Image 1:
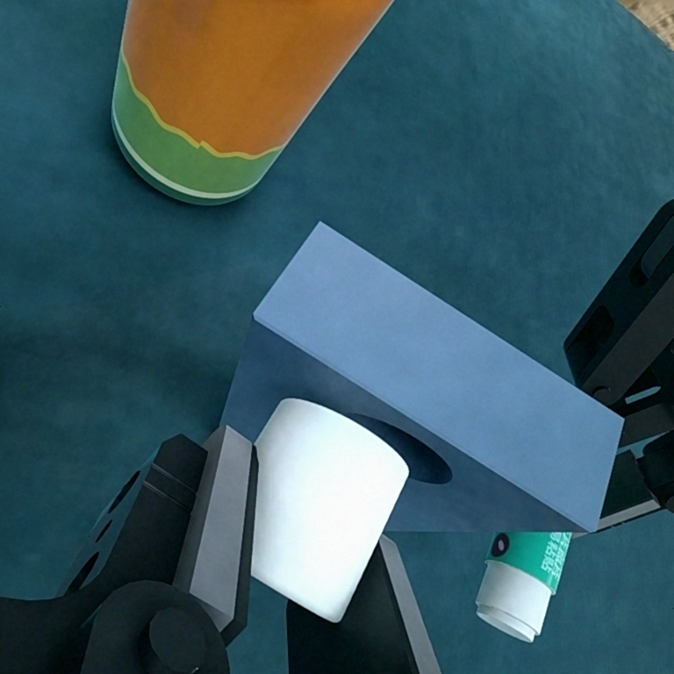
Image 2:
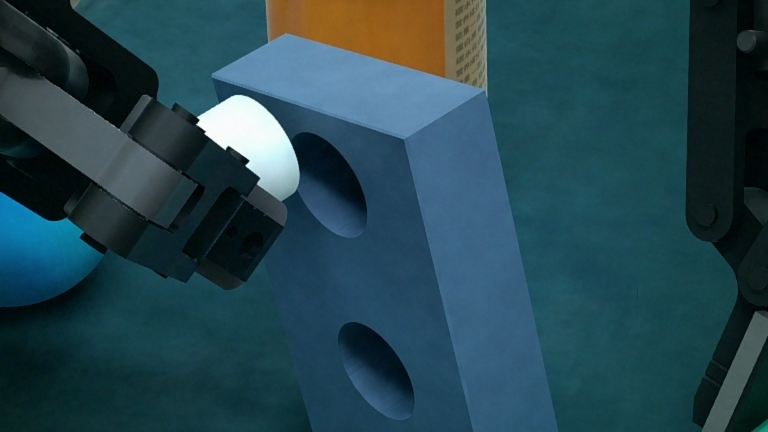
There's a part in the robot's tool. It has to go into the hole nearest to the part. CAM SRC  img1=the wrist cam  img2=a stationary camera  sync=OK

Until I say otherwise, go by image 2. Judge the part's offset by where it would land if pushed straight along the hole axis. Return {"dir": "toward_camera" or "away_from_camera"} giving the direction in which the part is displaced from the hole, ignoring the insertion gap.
{"dir": "away_from_camera"}
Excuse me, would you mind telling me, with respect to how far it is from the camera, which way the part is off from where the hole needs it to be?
Too far from the camera
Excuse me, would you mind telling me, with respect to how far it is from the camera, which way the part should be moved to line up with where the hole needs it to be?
Nearer the camera
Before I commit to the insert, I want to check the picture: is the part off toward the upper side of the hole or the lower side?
It's off toward the upper side in the picture.
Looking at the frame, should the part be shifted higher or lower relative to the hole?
Lower
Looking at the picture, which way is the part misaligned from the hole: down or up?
Up
